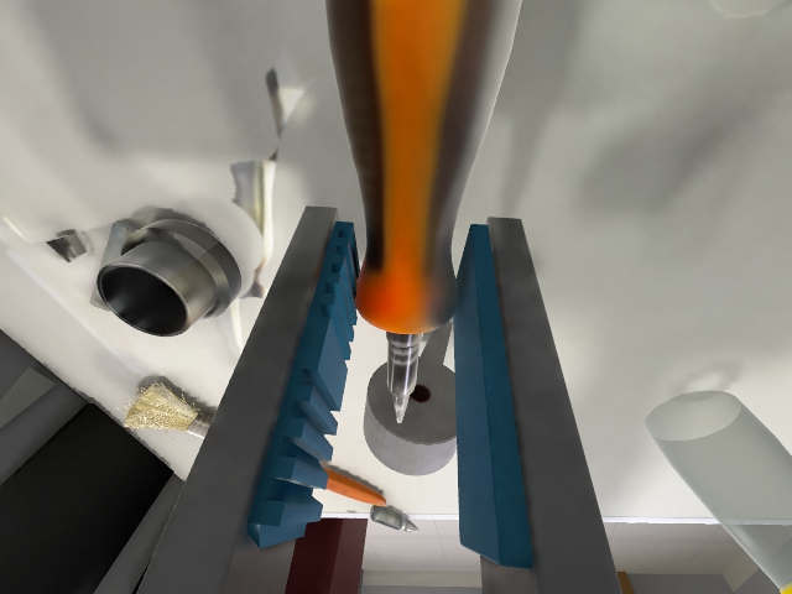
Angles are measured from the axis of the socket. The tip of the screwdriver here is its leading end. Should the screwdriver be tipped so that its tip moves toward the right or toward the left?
Its tip should move toward the left.
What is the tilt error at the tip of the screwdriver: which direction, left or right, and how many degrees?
Right, 6°
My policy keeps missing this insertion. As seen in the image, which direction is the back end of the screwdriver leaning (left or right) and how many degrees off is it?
Left, 6 degrees
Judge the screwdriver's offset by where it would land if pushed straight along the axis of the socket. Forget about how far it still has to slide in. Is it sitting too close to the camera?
Yes
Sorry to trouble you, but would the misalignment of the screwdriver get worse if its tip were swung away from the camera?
Yes
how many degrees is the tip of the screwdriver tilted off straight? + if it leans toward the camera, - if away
-2°
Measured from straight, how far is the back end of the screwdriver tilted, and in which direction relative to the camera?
2°, toward the camera
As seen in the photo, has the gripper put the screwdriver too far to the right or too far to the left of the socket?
It has put it too far to the left.
